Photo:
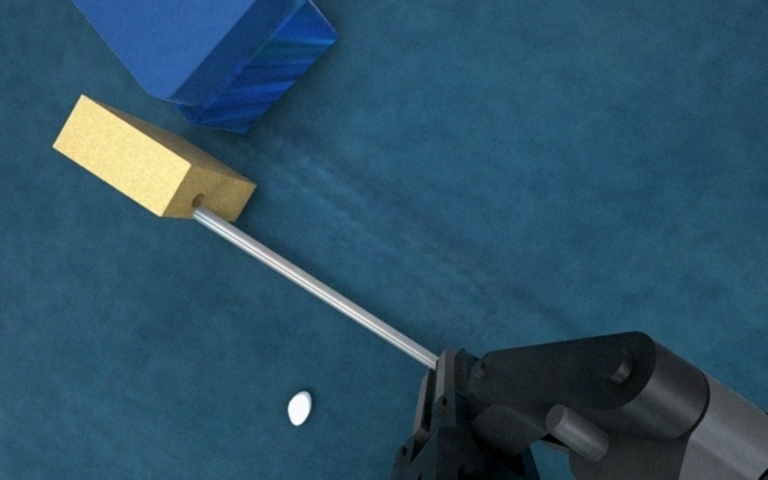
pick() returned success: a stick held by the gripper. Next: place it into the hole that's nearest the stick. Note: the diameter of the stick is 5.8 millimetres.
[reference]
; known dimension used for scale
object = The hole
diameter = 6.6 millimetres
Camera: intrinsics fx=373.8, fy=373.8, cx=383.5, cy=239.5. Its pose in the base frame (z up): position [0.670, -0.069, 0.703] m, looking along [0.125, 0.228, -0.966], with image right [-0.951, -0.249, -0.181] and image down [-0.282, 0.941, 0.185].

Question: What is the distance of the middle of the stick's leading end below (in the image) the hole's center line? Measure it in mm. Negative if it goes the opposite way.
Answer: 4
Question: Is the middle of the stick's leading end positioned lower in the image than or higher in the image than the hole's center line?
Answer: lower
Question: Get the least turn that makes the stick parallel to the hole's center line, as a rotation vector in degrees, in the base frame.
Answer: [1, 3, 1]
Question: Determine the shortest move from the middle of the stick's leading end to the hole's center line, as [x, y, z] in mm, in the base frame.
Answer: [-1.1, -3.7, -1.2]
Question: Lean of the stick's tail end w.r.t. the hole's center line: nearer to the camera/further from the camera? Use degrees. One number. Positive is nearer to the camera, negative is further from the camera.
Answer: -3
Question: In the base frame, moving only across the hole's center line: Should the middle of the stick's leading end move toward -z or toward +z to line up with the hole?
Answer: -z
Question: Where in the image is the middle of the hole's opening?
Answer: (198, 200)
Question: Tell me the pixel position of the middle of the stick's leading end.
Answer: (196, 211)
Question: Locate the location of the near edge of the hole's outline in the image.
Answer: (194, 197)
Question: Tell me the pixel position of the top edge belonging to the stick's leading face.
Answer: (201, 205)
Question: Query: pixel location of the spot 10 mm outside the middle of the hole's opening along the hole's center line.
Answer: (218, 213)
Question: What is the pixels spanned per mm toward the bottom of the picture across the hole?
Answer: 2.6
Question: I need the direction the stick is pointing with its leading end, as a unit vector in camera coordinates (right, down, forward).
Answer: [-0.84, -0.54, 0.00]
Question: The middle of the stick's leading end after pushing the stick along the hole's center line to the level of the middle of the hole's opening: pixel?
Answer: (192, 208)
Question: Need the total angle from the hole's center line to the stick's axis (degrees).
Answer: 3
